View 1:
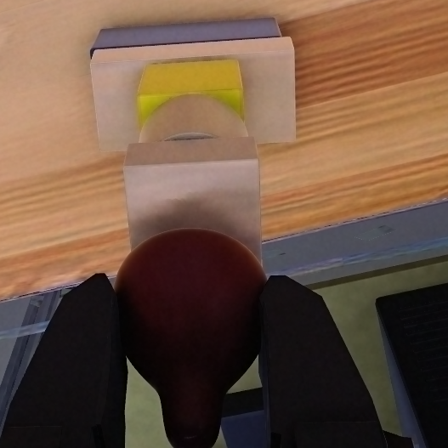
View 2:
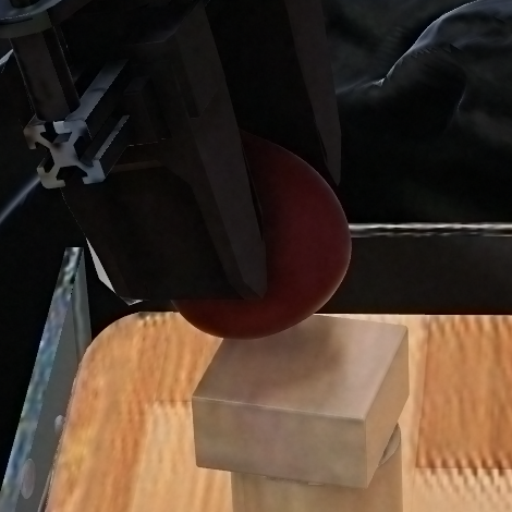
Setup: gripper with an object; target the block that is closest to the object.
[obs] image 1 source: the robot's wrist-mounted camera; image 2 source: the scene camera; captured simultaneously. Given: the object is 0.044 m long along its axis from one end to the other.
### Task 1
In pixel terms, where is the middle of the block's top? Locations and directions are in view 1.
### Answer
(194, 225)

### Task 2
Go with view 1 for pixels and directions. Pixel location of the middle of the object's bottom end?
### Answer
(190, 259)

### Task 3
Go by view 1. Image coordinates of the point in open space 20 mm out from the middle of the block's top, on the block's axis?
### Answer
(193, 269)

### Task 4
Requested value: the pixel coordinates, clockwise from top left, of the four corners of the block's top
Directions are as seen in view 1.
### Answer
(121, 166), (260, 158), (263, 281), (133, 287)

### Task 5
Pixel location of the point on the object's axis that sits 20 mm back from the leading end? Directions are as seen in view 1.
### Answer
(191, 339)

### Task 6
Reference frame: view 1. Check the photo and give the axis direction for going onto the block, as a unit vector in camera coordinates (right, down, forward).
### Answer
[0.05, -0.42, 0.91]

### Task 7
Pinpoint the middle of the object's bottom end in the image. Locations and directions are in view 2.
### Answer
(281, 305)

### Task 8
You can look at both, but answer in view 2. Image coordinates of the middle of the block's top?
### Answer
(301, 359)

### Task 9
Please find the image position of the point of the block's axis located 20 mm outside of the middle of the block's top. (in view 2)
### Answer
(296, 256)

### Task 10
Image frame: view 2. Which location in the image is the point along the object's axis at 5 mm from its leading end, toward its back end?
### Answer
(269, 280)

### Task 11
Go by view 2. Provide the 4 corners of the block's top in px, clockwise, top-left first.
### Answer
(240, 302), (410, 323), (365, 418), (188, 396)

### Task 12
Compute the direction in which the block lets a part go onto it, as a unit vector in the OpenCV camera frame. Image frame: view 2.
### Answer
[0.04, 0.84, 0.55]

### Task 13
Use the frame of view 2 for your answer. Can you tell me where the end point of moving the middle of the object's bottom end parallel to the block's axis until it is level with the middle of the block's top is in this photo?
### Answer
(283, 353)

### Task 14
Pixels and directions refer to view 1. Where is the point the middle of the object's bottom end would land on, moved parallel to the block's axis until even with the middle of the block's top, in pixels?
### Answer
(191, 239)

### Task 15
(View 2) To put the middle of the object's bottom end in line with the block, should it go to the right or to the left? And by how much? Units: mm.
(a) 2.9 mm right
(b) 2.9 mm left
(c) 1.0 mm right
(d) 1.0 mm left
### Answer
a

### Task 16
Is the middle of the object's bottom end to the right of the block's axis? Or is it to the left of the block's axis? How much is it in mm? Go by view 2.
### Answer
2.9 mm left

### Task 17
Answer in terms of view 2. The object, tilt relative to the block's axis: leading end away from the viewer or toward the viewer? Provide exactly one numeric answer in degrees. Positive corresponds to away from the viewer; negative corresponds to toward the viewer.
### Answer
-7.6

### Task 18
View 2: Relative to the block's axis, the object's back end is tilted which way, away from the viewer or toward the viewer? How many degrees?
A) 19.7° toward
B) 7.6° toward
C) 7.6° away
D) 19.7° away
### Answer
C

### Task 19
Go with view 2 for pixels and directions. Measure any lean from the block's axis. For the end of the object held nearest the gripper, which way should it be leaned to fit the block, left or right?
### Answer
right

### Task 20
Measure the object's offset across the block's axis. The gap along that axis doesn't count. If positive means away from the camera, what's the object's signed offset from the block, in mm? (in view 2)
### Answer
+1.9 mm

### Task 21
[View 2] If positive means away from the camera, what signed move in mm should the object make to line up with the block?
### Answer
-1.9 mm

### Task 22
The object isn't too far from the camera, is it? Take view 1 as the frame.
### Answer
Yes, it is.
